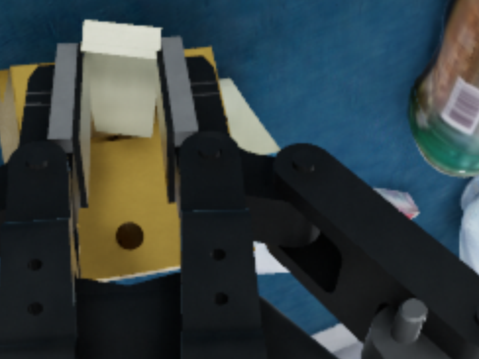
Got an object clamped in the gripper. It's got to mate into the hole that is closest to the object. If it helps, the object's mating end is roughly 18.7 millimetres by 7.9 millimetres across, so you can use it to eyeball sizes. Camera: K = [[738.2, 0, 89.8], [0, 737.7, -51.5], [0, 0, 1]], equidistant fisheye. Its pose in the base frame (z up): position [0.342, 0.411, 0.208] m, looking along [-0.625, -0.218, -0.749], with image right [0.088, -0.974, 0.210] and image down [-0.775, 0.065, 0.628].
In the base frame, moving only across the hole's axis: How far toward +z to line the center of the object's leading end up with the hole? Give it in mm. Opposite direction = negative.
-0.3
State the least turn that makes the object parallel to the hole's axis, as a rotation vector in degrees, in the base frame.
[5, -2, -11]
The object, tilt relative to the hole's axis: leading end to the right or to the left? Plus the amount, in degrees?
right, 13°
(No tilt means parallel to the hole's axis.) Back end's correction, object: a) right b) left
a
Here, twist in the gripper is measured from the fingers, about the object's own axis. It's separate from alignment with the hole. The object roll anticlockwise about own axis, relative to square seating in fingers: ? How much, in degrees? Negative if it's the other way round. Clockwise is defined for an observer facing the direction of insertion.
-10
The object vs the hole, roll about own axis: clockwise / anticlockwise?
clockwise
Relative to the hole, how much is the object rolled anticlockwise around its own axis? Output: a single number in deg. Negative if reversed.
-17
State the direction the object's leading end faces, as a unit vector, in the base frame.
[-0.92, -0.21, -0.34]
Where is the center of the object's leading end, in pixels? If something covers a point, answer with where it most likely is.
(125, 123)
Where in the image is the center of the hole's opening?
(111, 127)
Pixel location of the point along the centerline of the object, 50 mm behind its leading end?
(122, 74)
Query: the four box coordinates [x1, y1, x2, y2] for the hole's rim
[79, 111, 142, 144]
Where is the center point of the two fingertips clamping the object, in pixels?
(122, 86)
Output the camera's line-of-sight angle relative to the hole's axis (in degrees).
18°
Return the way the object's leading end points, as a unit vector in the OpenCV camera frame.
[0.06, 0.48, 0.87]
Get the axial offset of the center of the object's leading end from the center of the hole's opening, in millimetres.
5.4 mm
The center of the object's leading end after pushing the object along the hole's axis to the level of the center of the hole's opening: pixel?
(121, 127)
